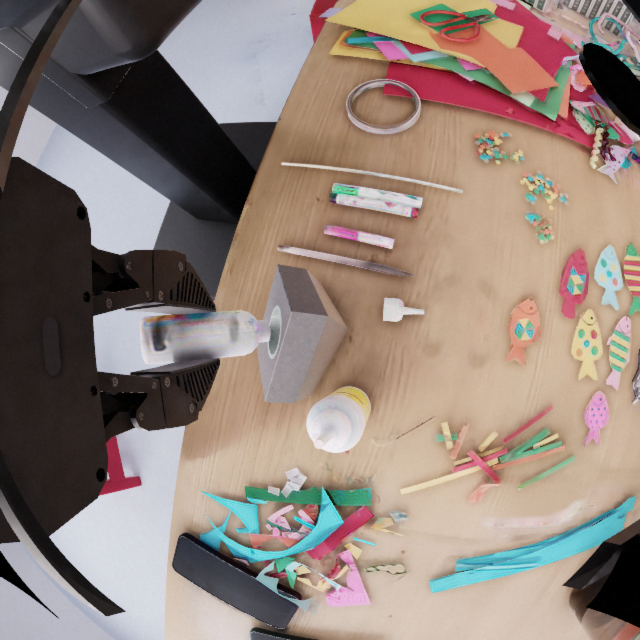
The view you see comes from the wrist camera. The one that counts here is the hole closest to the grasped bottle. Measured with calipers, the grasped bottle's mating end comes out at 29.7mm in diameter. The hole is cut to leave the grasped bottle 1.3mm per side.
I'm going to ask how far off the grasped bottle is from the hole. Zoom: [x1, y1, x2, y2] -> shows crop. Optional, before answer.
[100, 220, 330, 450]
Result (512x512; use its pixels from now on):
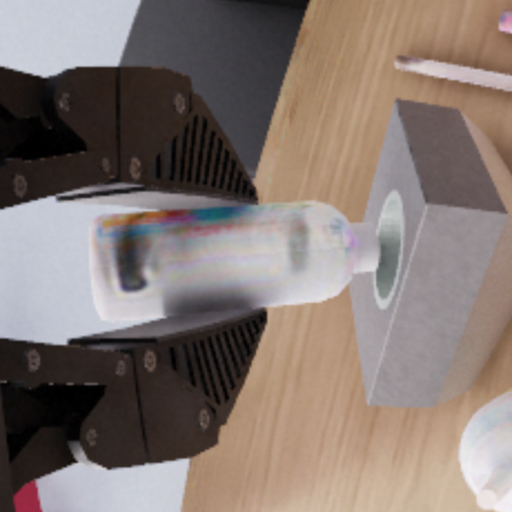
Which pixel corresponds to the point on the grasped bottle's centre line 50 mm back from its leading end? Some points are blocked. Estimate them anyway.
(214, 259)
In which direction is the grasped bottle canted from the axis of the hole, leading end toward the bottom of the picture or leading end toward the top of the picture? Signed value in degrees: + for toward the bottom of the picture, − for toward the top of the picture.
-10
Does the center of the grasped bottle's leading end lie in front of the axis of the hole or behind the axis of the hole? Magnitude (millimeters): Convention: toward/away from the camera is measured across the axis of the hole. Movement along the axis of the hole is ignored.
Hard to tell from this view: somewhere between 13.0 mm in front and 0.0 mm. I'd look again from closer, or from another side.
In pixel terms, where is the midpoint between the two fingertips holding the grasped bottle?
(220, 259)
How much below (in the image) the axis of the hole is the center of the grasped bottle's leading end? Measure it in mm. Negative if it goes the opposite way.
-0.4
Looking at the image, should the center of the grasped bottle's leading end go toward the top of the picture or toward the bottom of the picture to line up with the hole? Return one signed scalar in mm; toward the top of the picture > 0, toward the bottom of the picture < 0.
-0.4
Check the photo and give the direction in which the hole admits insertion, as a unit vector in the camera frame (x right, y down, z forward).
[0.92, 0.11, 0.37]
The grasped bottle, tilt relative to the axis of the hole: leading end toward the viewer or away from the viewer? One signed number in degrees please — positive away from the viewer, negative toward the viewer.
6
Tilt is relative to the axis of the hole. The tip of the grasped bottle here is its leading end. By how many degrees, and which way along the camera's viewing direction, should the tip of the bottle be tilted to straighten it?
6° toward the camera
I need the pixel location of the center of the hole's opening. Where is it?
(387, 249)
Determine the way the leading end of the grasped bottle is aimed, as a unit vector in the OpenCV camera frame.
[0.88, -0.07, 0.47]
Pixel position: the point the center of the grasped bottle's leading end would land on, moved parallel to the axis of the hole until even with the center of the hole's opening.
(388, 248)
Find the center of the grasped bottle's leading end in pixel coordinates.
(371, 246)
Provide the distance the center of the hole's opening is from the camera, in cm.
23.0 cm
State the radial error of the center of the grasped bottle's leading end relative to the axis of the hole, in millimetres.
1.8 mm
